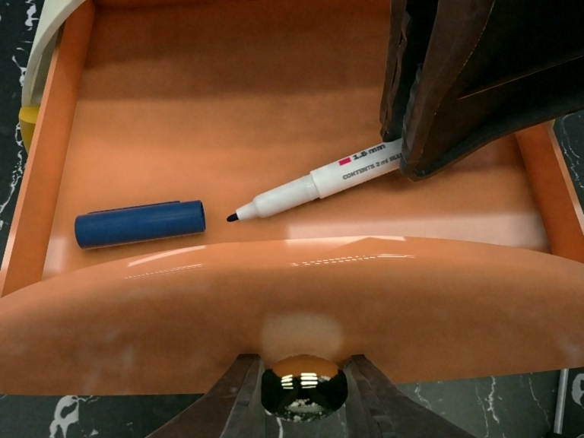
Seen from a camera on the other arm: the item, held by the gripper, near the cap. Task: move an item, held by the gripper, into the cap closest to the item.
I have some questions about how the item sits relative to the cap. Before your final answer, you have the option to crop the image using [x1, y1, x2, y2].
[190, 130, 340, 280]
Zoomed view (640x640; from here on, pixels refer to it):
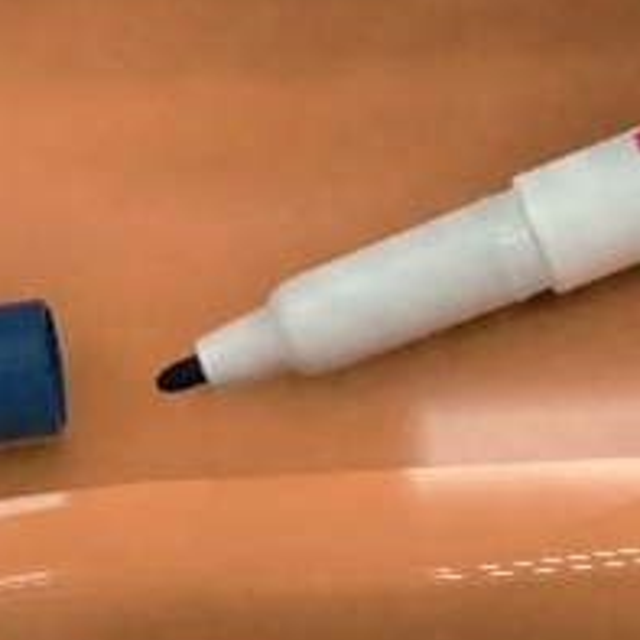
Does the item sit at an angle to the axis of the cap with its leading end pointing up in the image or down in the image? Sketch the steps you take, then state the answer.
Leading end at (155, 386)
30 mm back along its center line: (504, 248)
If it were straight, that would be at (526, 337)
The difference has a component of 90.8 px up in the image
At about 12.53 px/mm, that's 90.8 / 12.53 = 7.2 mm
Its back end leans asin(7.2 / 30) = 14° that way, so its leading end points down in the image
Answer: down
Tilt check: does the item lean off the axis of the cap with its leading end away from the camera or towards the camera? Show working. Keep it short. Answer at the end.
If it were straight, the item would be seen about 86° from end-on
It's seen about 79° from end-on
Its back end leans 86 - 79 = 7° towards the camera, so its leading end points away from the camera
Answer: away
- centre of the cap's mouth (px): (55, 367)
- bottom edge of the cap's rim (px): (64, 430)
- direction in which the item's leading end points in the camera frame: [-0.93, 0.36, 0.08]
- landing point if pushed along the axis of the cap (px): (65, 398)
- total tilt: 16 deg
